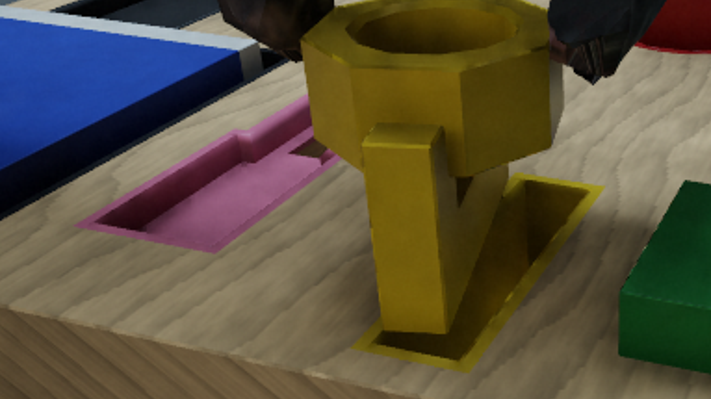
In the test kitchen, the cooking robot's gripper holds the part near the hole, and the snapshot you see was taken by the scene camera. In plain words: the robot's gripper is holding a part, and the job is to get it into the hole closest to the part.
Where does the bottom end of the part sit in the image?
[454, 245]
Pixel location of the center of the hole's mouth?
[496, 256]
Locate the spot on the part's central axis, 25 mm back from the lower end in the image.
[438, 50]
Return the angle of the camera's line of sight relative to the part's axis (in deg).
59°
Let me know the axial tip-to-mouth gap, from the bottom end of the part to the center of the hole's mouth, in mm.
0.7 mm
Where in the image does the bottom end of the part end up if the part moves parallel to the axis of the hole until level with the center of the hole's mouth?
[454, 250]
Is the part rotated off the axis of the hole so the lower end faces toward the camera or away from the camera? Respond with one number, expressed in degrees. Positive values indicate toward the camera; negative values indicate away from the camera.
0
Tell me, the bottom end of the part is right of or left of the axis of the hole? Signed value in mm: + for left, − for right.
4.9
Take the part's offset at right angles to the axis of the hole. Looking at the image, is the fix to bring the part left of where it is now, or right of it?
The fix is to bring it right.
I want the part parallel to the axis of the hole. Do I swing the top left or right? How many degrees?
0°
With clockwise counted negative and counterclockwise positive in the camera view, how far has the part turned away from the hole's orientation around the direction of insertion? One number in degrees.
+14°
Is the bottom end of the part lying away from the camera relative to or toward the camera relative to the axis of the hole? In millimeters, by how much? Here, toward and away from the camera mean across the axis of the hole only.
away, 2.1 mm
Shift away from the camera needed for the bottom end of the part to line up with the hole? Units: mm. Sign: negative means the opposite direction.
-2.1
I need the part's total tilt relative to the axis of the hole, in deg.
0°
